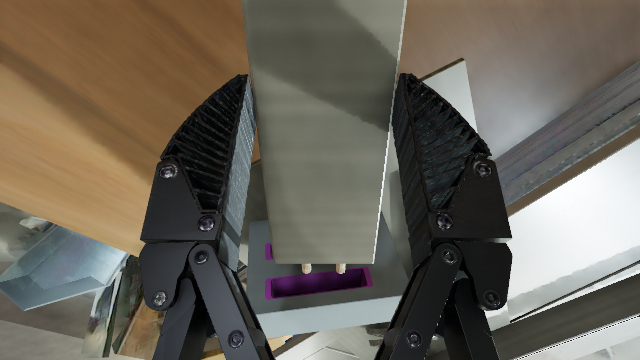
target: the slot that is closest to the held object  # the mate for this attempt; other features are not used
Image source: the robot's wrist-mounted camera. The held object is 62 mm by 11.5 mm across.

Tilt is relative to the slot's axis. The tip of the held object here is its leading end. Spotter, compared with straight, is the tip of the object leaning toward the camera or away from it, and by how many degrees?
Toward the camera, 7°
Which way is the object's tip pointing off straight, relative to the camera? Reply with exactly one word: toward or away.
toward
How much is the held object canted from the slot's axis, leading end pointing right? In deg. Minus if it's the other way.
0
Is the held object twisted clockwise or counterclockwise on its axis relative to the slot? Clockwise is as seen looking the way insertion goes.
clockwise
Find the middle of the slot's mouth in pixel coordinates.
(318, 282)
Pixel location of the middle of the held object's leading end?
(323, 270)
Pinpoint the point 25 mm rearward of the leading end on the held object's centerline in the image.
(323, 242)
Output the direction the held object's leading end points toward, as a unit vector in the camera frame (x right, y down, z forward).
[0.01, 0.84, 0.55]
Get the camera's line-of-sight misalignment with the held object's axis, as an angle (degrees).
41
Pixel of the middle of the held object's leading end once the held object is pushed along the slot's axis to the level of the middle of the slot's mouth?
(323, 282)
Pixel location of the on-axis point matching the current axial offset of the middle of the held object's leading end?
(318, 271)
